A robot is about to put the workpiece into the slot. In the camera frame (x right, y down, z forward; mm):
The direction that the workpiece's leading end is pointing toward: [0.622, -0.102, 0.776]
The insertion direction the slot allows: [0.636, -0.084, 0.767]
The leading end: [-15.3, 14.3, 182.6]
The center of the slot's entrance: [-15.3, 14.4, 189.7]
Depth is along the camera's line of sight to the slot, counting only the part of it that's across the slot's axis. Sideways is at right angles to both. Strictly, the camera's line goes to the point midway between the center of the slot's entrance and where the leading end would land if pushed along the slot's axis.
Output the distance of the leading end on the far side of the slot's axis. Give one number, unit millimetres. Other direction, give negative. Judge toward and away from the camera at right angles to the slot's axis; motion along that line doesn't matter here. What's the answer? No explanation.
-5
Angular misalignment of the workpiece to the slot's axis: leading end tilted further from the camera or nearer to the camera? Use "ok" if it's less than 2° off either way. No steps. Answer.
ok
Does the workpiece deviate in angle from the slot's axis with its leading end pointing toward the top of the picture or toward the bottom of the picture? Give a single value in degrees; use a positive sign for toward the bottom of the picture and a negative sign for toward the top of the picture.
-1
